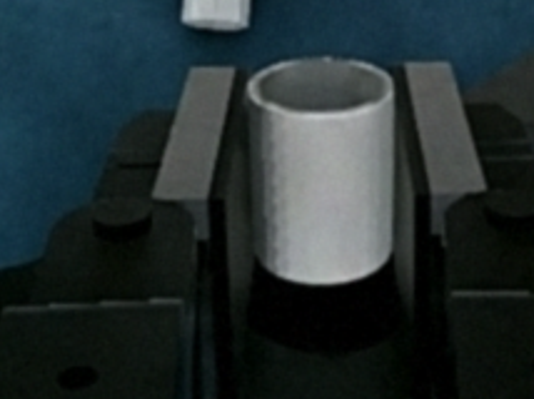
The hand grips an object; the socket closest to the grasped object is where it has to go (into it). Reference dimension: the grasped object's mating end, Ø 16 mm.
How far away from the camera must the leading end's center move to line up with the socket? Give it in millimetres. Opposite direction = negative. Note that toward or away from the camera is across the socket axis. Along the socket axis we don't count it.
-1.6
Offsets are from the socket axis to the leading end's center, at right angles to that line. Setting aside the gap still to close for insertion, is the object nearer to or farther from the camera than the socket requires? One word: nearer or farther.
farther
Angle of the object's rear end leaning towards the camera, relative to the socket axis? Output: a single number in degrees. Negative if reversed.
-1
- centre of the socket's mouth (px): [318, 300]
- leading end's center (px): [323, 249]
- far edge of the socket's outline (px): [324, 255]
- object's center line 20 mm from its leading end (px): [321, 88]
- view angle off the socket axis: 57°
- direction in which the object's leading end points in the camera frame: [0.01, 0.95, 0.32]
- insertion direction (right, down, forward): [-0.12, 0.93, 0.34]
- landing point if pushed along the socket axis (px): [317, 292]
